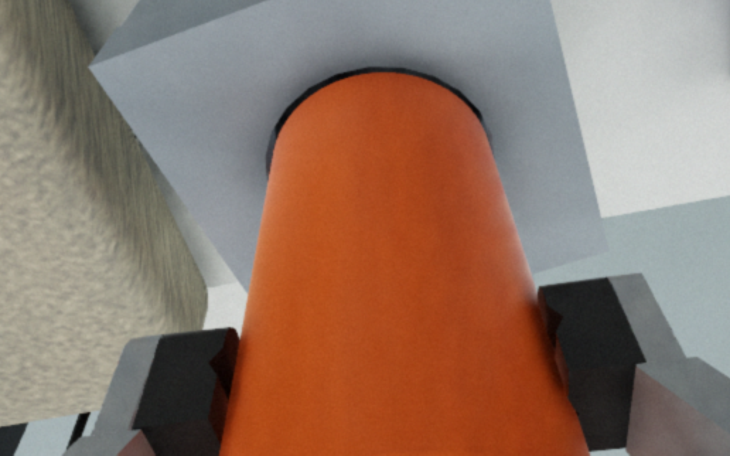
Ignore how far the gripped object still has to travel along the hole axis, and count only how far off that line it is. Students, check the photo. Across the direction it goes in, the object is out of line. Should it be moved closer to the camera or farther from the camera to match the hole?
Farther

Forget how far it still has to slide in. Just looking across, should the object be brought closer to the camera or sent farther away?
farther away

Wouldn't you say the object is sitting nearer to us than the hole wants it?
Yes
